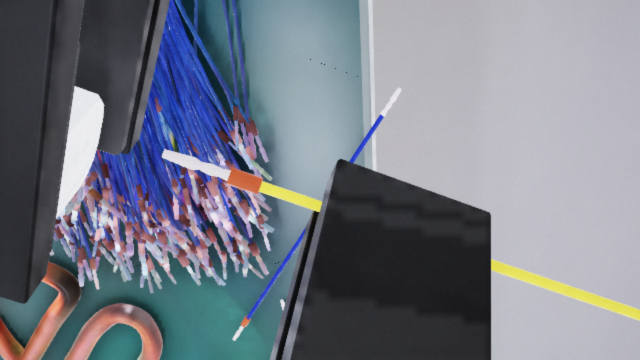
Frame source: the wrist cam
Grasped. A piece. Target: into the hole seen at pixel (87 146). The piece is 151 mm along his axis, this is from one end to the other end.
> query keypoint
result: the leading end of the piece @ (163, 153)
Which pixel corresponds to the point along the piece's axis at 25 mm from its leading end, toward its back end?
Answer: (299, 199)
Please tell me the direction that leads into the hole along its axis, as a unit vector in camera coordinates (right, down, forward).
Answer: [-0.94, -0.33, -0.09]
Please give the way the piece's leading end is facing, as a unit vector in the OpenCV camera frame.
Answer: [-0.94, -0.32, -0.10]
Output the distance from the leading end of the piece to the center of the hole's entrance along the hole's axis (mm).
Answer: 13
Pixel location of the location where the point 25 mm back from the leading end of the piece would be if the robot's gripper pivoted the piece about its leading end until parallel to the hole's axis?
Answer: (299, 200)
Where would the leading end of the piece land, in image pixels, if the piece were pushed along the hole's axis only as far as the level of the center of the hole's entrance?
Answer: (92, 128)
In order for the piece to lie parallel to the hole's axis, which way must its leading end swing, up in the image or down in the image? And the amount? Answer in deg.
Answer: 1° up
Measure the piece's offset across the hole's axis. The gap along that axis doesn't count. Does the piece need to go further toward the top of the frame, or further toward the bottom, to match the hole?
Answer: Further toward the bottom
